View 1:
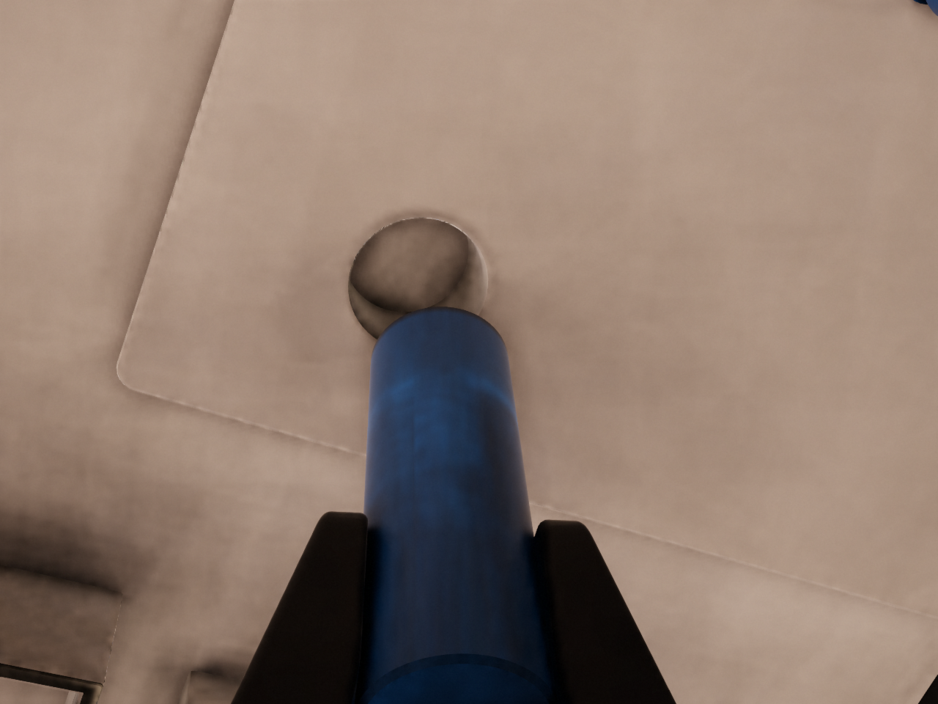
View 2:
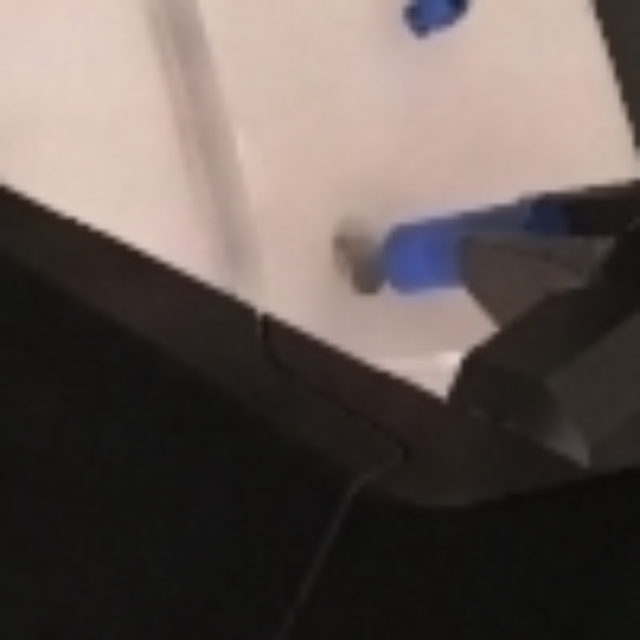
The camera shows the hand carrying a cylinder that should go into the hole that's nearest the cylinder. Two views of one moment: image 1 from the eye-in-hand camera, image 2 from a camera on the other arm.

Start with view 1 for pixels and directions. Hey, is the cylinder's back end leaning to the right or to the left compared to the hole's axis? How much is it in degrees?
9.9° left
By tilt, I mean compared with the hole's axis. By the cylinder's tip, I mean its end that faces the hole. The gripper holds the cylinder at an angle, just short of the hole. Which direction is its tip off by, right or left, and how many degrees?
Right, 9.9 degrees
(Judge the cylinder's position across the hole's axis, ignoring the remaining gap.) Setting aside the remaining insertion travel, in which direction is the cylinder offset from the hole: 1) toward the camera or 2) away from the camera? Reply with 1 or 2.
2
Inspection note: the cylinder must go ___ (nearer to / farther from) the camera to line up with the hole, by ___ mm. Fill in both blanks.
Nearer to, 5.3 mm
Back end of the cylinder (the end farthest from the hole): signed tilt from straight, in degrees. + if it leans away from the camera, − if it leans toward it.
8.7°
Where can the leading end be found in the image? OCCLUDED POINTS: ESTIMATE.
(439, 362)
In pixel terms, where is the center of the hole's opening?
(419, 286)
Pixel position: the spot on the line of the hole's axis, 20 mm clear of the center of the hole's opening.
(443, 349)
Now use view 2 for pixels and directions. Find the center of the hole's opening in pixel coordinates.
(361, 257)
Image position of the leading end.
(404, 259)
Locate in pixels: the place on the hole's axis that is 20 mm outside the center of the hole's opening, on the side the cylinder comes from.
(414, 227)
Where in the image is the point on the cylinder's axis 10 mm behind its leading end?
(432, 255)
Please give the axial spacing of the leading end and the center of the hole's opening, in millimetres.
11.6
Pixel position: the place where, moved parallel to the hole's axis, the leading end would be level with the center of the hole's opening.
(374, 276)
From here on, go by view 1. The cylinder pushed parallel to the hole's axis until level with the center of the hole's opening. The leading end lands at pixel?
(426, 325)
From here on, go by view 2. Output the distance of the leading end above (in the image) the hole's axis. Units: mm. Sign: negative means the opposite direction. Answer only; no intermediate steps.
-5.2
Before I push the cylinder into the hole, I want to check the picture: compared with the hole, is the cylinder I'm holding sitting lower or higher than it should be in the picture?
lower
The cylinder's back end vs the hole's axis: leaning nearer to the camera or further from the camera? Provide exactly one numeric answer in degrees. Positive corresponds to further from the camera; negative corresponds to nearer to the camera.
-5.4
